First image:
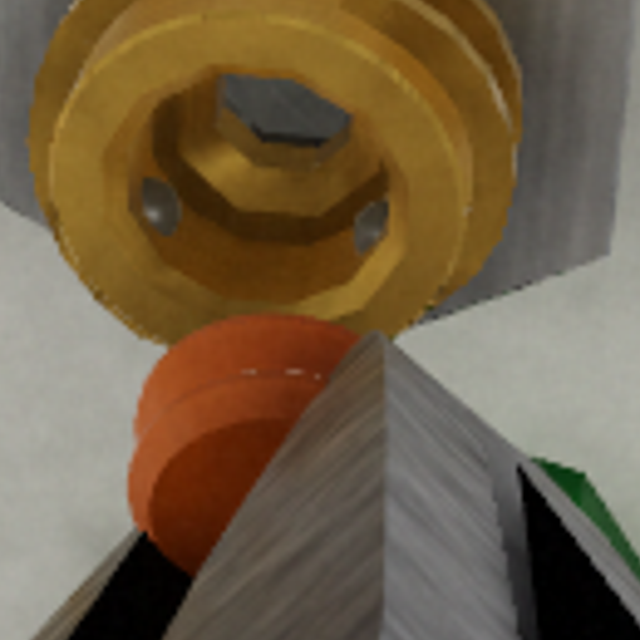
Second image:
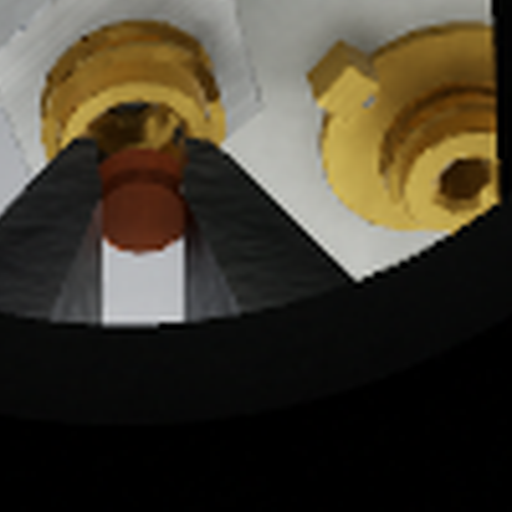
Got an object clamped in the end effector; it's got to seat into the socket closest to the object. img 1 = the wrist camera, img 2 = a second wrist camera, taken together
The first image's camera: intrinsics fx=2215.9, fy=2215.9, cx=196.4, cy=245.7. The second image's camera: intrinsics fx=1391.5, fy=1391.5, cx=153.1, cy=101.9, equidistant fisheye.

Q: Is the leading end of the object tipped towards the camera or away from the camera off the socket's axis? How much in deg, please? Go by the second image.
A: away, 7°
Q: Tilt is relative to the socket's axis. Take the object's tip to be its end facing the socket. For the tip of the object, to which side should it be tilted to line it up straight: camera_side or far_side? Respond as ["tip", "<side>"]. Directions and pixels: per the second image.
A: ["tip", "camera_side"]
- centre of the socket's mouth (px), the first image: [252, 203]
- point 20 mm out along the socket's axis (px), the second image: [153, 251]
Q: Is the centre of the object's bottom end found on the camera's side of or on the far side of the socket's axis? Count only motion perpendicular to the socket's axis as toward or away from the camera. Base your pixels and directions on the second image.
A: camera's side
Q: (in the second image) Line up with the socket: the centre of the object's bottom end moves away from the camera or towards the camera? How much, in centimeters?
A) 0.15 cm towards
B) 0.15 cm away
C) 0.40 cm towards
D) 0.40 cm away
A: D
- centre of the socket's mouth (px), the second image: [136, 146]
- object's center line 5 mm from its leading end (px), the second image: [141, 208]
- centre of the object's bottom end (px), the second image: [141, 185]
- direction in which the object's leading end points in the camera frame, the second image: [-0.02, -0.50, 0.87]
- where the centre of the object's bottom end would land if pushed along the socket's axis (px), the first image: [319, 250]
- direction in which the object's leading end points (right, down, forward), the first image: [0.05, -0.56, 0.82]
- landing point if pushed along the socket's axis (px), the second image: [131, 122]
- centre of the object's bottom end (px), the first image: [276, 408]
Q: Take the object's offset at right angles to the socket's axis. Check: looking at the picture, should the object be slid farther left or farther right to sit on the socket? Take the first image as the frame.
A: Farther left
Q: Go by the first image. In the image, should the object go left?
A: Yes
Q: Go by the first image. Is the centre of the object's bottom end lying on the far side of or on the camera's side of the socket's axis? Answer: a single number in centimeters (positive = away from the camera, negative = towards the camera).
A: 0.15
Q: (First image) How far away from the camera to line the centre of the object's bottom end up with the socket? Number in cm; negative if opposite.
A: -0.15
